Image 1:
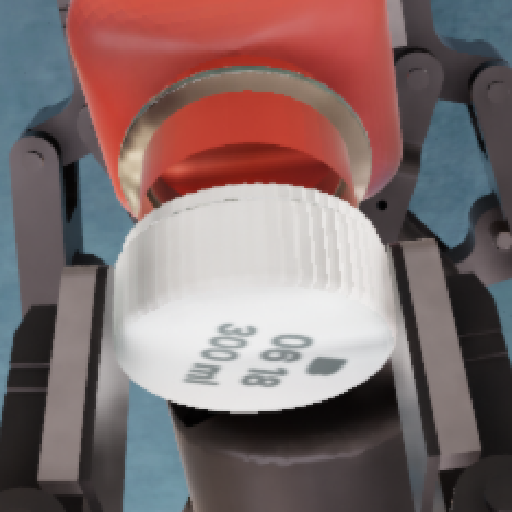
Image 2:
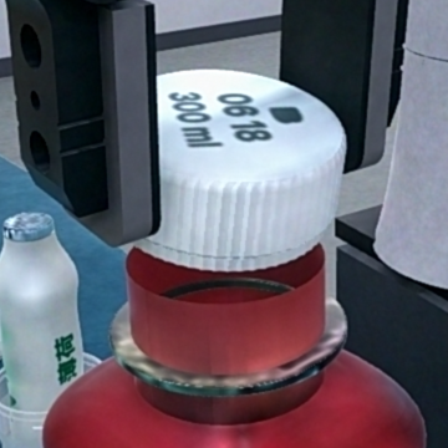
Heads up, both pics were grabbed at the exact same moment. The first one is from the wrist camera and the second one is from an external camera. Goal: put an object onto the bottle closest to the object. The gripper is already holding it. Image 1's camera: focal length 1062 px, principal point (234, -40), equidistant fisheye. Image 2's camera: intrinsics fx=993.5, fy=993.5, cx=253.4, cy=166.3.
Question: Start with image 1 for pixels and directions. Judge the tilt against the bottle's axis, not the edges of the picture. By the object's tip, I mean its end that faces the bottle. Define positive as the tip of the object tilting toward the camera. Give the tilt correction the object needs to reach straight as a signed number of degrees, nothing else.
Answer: -12

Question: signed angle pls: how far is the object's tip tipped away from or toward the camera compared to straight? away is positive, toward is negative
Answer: -12°

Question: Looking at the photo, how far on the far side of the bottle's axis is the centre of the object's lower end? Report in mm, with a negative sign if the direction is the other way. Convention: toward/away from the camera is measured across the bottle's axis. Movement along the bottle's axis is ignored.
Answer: -2.1

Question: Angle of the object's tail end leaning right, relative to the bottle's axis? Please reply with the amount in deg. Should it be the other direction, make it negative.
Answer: 0
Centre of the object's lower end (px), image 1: (250, 257)
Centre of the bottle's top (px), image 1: (245, 174)
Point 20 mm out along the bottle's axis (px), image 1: (249, 258)
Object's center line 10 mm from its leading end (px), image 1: (254, 314)
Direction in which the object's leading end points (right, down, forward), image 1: [-0.04, -0.66, 0.75]
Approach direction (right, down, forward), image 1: [-0.02, -0.49, 0.87]
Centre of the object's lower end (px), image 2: (218, 206)
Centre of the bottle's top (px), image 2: (228, 321)
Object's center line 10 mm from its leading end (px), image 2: (222, 156)
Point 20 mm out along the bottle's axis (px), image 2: (224, 219)
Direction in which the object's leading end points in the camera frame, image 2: [-0.10, 0.86, 0.50]
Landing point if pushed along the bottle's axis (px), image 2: (222, 316)
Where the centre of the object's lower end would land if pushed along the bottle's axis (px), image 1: (246, 164)
